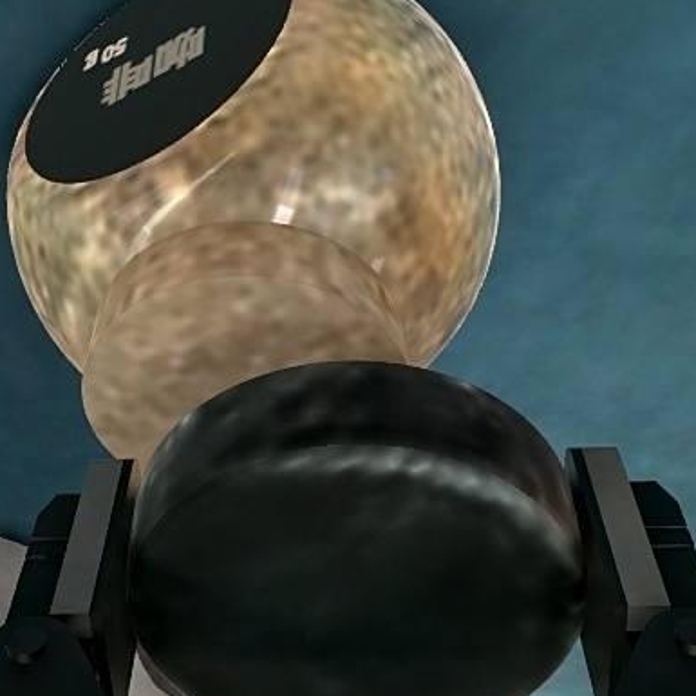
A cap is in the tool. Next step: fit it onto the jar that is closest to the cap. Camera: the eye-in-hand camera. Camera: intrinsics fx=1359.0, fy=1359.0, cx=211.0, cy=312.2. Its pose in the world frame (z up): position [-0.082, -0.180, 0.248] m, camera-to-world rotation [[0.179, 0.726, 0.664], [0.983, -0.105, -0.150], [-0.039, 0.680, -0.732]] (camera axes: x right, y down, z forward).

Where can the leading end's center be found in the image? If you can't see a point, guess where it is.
(351, 527)
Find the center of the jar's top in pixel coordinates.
(246, 400)
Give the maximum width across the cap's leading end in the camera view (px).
437 px
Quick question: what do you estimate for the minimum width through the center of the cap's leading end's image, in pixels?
306 px
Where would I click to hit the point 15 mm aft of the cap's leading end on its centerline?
(353, 605)
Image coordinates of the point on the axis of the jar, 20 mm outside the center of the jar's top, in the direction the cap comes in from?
(243, 495)
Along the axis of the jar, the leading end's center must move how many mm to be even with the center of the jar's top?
26.4 mm
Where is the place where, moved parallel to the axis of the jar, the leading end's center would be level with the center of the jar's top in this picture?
(345, 398)
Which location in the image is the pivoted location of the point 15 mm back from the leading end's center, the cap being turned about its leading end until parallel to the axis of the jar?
(355, 612)
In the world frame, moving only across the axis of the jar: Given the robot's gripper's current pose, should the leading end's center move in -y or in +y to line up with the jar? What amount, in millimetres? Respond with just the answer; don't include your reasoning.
-y, 16.1 mm
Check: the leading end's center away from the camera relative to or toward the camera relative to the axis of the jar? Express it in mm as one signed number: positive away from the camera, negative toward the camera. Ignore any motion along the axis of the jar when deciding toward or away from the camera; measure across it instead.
-0.4
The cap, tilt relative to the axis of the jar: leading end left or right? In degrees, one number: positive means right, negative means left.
1
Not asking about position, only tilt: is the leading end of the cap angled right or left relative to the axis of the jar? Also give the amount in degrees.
Right, 1 degree
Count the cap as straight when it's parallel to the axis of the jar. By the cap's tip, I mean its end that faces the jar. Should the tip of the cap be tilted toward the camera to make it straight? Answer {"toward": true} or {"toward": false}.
{"toward": true}
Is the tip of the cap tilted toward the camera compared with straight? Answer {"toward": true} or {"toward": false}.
{"toward": false}
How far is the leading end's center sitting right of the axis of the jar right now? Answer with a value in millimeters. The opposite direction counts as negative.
16.2
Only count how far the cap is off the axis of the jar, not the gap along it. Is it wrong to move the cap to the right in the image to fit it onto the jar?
Yes
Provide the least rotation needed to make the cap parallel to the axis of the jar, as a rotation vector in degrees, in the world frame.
[0, 6, 0]
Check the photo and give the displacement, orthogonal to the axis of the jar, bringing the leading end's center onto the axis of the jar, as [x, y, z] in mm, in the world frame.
[-1.8, -16.1, 0.0]
